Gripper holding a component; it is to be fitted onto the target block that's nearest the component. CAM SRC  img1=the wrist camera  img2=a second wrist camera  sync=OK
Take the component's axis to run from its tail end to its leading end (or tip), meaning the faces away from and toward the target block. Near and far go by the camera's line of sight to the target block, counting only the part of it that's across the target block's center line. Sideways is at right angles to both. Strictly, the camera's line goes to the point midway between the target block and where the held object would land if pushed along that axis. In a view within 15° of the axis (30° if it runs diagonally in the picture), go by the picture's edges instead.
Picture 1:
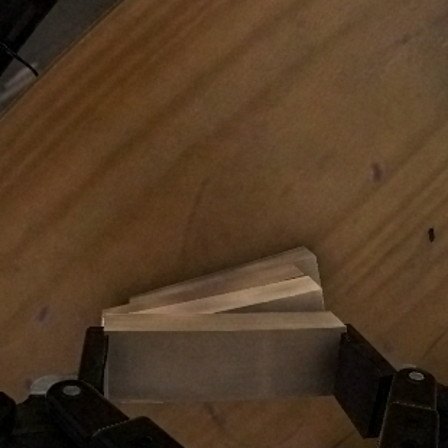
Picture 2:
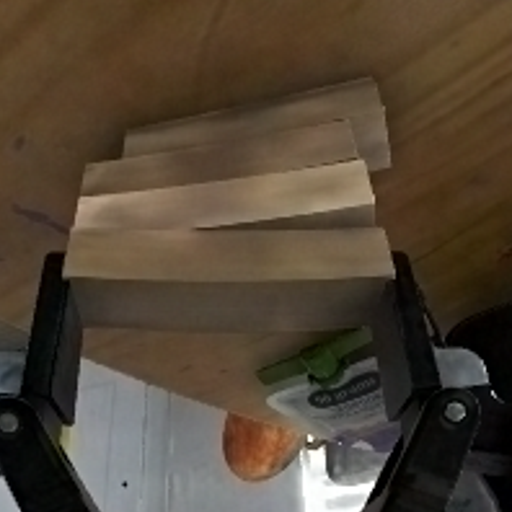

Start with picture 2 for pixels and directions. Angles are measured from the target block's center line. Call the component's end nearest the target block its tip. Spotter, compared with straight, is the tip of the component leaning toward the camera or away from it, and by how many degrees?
Away from the camera, 1.7°
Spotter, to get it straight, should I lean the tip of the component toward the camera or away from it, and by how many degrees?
Toward the camera, 1.7°
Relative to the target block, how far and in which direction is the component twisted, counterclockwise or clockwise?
It's twisted 12.2° clockwise.
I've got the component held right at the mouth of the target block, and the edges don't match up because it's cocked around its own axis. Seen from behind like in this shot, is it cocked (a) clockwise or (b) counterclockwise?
a
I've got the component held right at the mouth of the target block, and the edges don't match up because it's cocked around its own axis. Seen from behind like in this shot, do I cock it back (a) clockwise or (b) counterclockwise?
b
